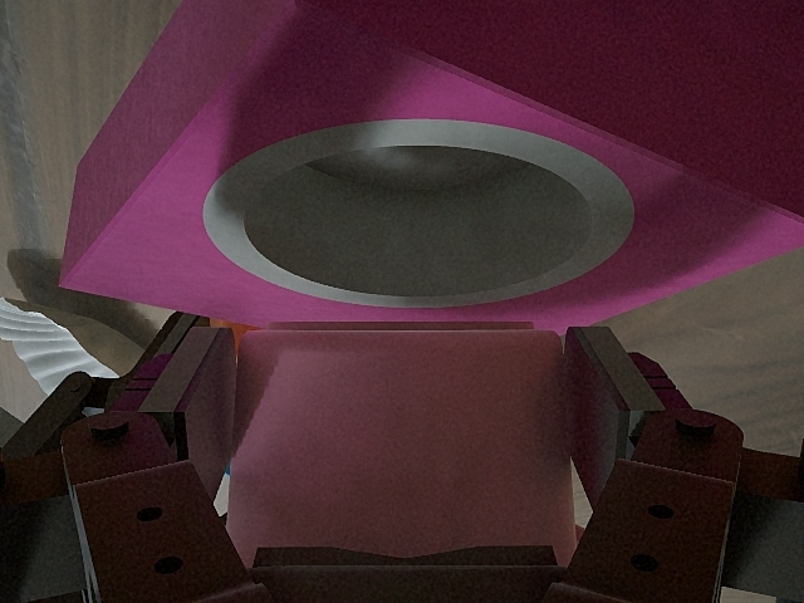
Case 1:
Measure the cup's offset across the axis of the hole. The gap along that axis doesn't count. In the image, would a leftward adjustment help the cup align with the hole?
No
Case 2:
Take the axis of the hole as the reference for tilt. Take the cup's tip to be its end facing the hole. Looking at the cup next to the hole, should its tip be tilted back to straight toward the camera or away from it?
Its tip should be tilted back away from the camera.
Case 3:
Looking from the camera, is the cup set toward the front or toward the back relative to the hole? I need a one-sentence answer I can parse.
It is set toward the back.
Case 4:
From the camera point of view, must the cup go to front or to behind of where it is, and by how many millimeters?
To front, 5.4 mm
